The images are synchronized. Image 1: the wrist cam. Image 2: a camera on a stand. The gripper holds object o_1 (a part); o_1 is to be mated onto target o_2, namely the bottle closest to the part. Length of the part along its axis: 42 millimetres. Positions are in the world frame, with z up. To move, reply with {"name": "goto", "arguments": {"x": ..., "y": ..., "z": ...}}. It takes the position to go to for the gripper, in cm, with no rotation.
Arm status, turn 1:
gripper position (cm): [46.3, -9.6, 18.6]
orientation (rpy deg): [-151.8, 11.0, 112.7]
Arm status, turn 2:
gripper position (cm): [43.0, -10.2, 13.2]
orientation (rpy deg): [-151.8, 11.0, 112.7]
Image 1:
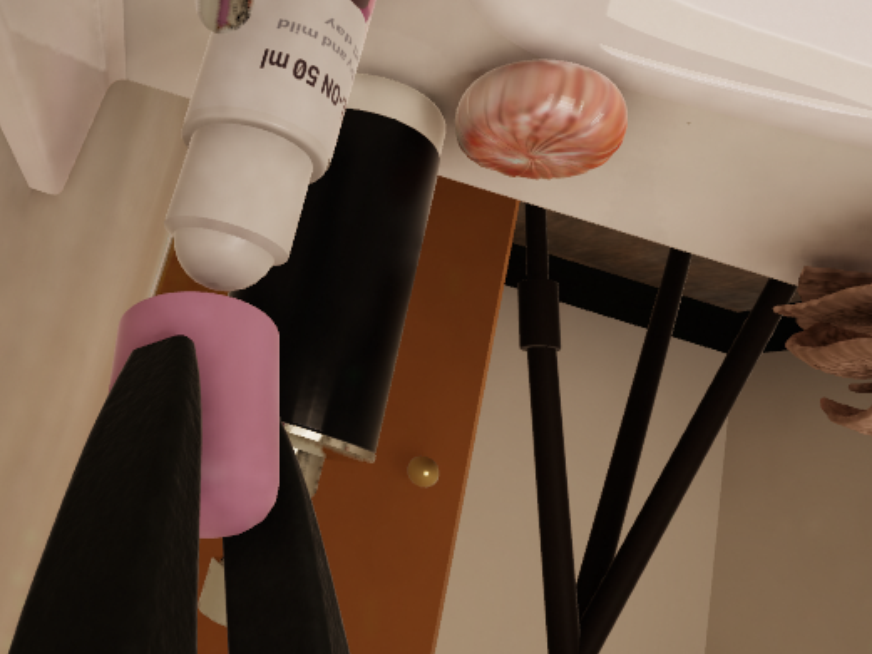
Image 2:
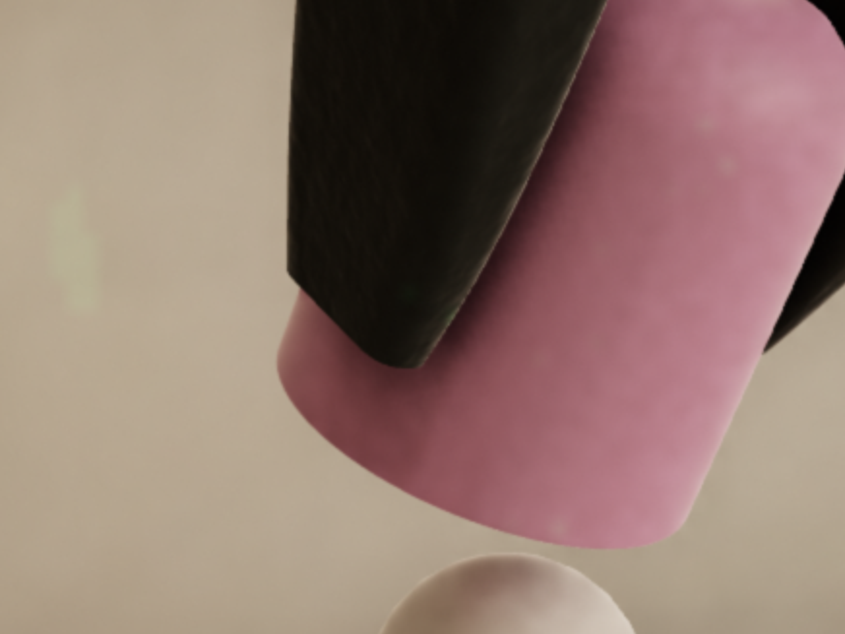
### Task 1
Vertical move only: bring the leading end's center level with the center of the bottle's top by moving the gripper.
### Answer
{"name": "goto", "arguments": {"x": 43.0, "y": -10.2, "z": 12.0}}
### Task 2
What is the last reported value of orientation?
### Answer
[-151.8, 11.0, 112.7]
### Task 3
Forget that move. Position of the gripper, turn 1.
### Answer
[46.3, -9.6, 18.6]
